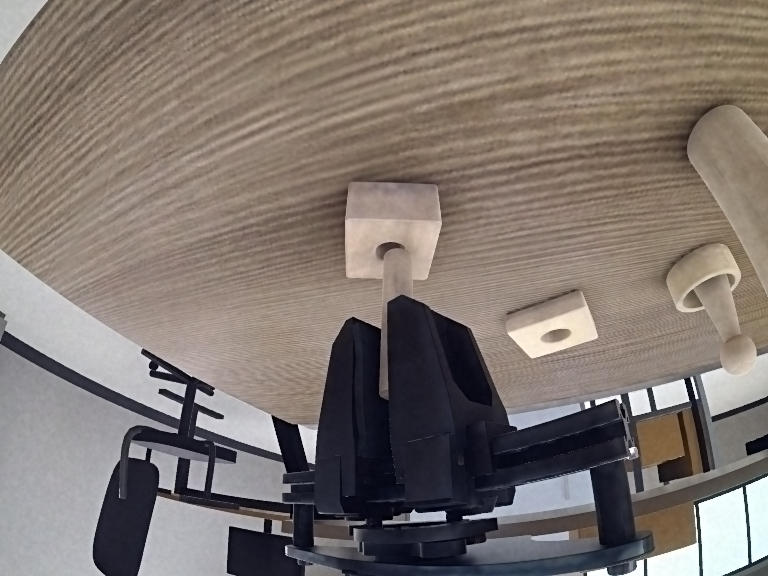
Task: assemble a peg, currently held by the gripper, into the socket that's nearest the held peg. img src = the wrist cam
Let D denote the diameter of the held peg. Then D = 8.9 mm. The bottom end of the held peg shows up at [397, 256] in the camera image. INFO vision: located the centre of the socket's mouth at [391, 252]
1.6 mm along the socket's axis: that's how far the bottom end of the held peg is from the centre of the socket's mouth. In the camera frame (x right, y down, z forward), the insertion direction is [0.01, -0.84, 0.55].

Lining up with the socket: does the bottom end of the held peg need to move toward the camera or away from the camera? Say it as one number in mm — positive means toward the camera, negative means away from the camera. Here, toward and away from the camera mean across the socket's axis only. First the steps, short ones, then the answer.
Leading end at [397, 256], socket at [391, 252]
Gap along the axis ≈ 1.6 mm
Pushed straight in, it lands at [397, 252]
Its miss has a component of 0.2 px toward the camera
Scale that way ≈ 1.94 px/mm
Offset = 0.2 / 1.94 = 0.1 mm
Answer: -0.1
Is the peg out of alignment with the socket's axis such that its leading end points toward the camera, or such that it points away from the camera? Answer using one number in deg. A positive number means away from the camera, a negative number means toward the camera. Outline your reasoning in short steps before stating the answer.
Leading end at [397, 256]
10 mm back along its center line: [397, 281]
If it were straight, that would be at [398, 282]
The difference has a component of 1.4 px toward the camera
At about 1.86 px/mm, that's 1.4 / 1.86 = 0.8 mm
Its tail end leans asin(0.8 / 10) = 5° that way, so its leading end points away from the camera
Answer: 5
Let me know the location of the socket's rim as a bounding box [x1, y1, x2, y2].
[375, 243, 406, 262]
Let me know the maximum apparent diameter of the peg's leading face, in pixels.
28 px
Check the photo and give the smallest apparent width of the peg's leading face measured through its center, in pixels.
19 px
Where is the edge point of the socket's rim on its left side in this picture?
[375, 253]
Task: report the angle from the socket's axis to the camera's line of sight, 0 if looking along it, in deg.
52°
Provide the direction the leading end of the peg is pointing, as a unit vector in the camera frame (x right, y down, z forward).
[0.03, -0.79, 0.61]
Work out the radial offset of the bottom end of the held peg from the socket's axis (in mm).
2.1 mm
